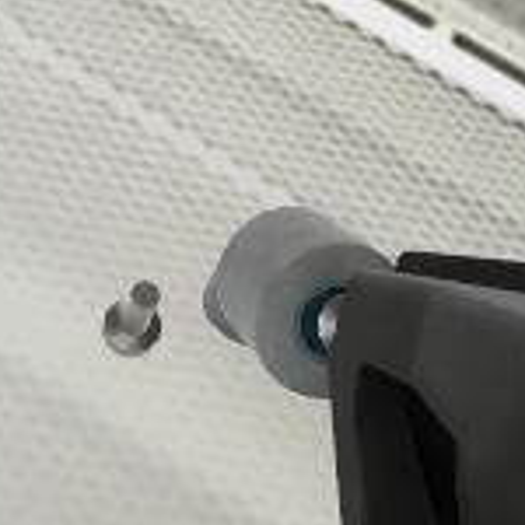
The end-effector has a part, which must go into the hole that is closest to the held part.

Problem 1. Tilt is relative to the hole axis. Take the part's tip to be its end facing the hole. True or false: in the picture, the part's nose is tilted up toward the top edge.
False

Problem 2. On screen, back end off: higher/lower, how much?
Higher, 26.6°

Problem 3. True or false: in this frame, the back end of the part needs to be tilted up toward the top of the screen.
False
